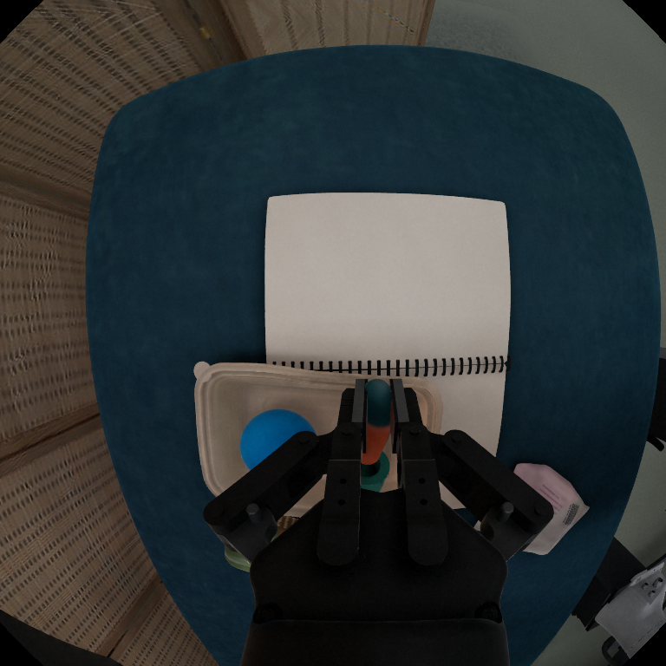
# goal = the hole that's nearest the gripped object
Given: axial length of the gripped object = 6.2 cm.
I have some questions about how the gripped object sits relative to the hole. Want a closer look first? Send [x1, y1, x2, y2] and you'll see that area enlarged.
[280, 350, 430, 500]
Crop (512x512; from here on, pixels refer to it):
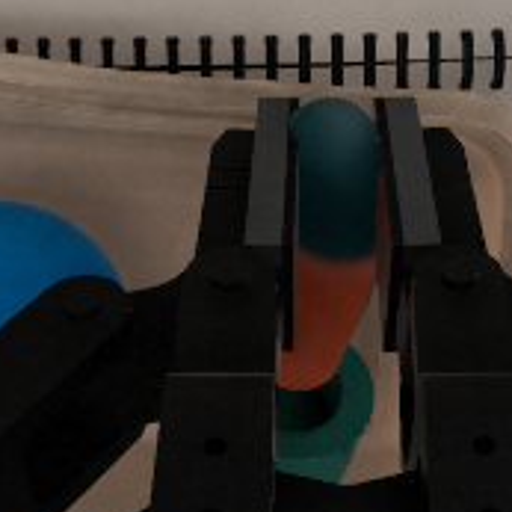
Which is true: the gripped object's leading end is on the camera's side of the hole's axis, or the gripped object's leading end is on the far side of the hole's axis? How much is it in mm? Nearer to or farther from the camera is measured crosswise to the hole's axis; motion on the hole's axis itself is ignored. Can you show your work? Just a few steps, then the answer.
Leading end at x=292, y=350, hole at x=292, y=387
Gap along the axis ≈ 16.0 mm
Pushed straight in, it lands at x=280, y=391
Its miss has a component of 7.1 px towards the camera
Scale that way ≈ 4.13 px/mm
Offset = 7.1 / 4.13 = 1.7 mm
So: Camera's side, 1.7 mm
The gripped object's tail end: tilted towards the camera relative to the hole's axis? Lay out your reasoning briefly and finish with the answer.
If it were straight, the gripped object would be seen about 33° from end-on
It's seen about 37° from end-on
Its tail end leans 37 - 33 = 4° away from the camera, so its leading end points towards the camera
So: No
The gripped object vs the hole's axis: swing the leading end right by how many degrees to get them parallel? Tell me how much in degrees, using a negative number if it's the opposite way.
1
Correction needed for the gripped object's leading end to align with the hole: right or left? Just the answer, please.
Right
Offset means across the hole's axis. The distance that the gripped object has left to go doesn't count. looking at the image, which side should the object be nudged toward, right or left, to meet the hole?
right
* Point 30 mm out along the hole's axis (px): x=317, y=305
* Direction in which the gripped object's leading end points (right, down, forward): [-0.10, 0.84, 0.53]
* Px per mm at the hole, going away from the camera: 4.1
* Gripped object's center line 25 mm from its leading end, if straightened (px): x=313, y=275
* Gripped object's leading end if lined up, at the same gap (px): x=305, y=346
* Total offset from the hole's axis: 2.8 mm
